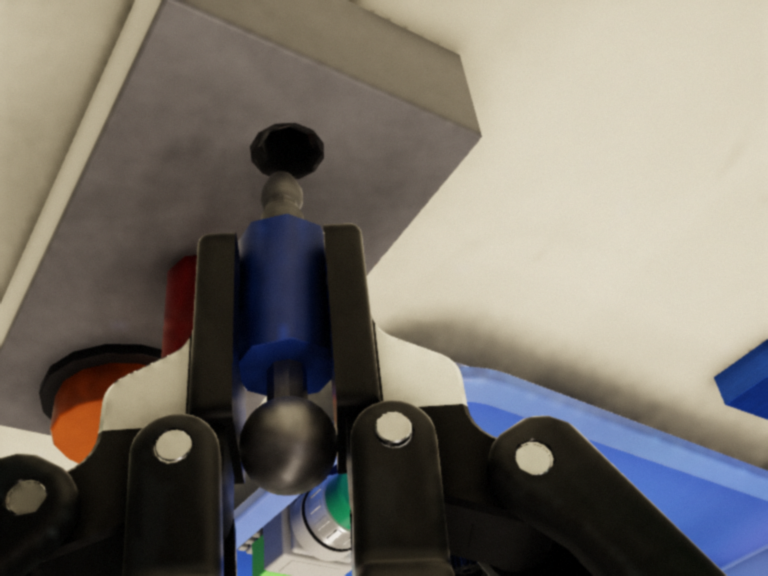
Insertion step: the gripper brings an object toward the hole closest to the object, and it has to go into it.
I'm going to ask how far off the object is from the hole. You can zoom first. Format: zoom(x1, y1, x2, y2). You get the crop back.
zoom(160, 20, 410, 270)
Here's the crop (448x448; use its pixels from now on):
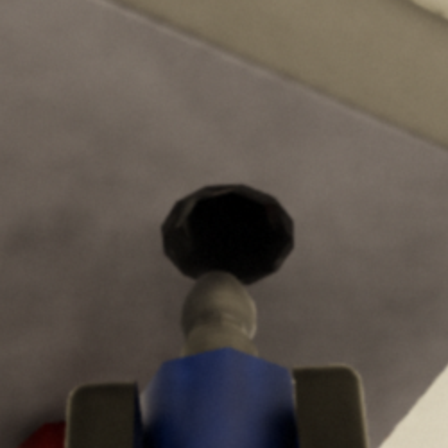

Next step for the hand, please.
Move the object 1.5 mm to the right and 2.4 mm further from the camera. Then push it straight in.
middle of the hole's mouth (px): [228, 237]
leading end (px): [217, 286]
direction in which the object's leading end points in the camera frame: [-0.09, -0.75, 0.65]
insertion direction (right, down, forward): [-0.10, -0.75, 0.66]
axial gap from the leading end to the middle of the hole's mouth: 11.2 mm
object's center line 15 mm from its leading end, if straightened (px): [221, 384]
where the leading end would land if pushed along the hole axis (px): [214, 220]
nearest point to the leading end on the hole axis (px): [231, 302]
